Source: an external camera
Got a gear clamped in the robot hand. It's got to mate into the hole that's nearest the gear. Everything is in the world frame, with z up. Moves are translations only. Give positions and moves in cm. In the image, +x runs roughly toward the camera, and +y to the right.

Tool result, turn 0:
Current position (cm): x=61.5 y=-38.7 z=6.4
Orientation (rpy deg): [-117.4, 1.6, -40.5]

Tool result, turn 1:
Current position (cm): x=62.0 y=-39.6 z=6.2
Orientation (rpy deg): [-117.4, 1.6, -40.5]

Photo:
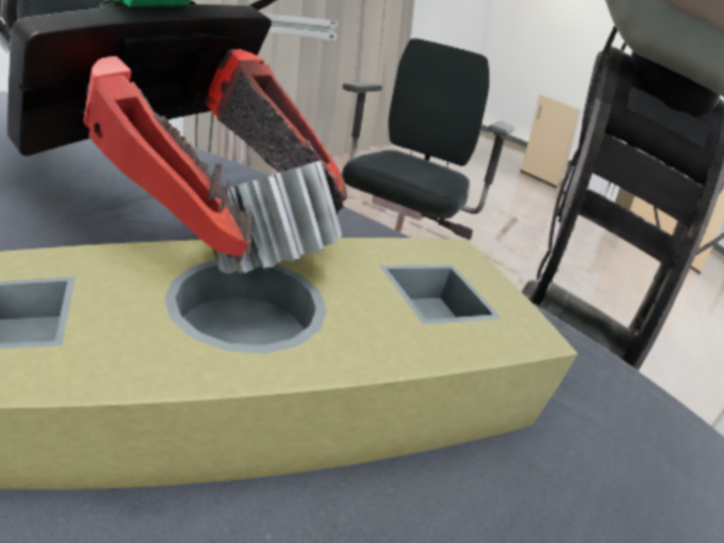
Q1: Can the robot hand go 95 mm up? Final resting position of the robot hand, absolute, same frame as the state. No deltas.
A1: x=62.0 y=-39.6 z=15.7
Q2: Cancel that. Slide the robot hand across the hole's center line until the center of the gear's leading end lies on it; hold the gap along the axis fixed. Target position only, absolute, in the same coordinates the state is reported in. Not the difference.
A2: x=63.3 y=-40.6 z=6.2
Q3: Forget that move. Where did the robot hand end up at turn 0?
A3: x=61.5 y=-38.7 z=6.4
